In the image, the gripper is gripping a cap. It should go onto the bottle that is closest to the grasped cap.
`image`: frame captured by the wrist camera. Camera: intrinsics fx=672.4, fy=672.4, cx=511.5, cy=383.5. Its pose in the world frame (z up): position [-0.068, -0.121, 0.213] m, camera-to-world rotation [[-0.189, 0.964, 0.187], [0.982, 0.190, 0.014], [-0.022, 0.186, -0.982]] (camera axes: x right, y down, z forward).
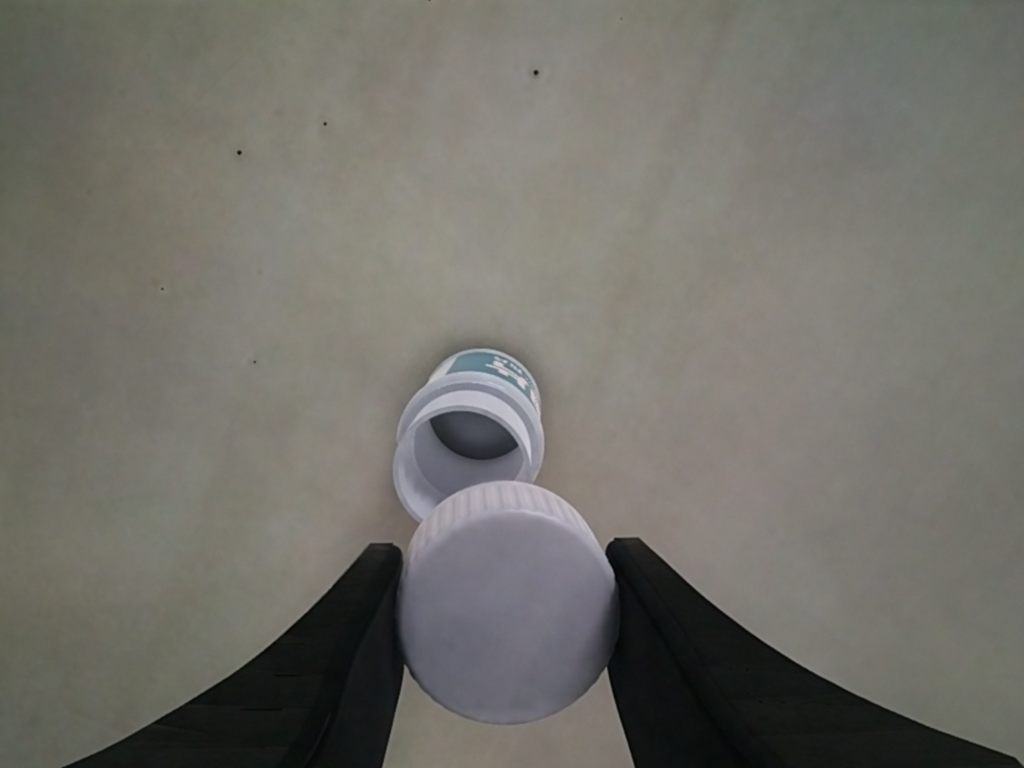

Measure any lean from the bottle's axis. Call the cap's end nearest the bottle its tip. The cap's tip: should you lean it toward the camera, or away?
toward
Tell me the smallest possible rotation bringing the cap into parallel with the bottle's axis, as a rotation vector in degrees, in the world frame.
[4, 7, 0]
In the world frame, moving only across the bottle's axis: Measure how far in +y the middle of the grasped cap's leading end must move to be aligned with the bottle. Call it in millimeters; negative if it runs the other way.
-12
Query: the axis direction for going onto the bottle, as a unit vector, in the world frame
[0.00, 0.00, -1.00]
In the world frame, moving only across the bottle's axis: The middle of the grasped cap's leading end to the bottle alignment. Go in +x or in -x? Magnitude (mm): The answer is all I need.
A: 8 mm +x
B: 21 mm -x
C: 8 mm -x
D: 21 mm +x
C
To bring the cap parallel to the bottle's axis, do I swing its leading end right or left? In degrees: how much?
right, 4°
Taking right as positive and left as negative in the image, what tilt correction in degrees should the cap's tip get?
4°
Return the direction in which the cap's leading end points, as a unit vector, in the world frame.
[0.12, -0.07, -0.99]
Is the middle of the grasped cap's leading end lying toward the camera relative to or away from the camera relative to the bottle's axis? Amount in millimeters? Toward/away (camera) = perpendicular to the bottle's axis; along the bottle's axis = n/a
away, 8 mm
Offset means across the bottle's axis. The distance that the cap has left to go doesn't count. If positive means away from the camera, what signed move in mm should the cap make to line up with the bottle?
-8 mm
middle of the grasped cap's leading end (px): (502, 576)
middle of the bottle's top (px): (461, 472)
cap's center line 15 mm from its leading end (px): (508, 611)
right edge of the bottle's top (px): (530, 484)
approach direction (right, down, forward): [0.02, -0.19, 0.98]
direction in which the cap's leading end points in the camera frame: [-0.07, -0.08, 0.99]
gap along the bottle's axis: 30 mm
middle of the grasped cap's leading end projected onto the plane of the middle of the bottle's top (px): (507, 514)
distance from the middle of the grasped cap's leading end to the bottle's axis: 14 mm
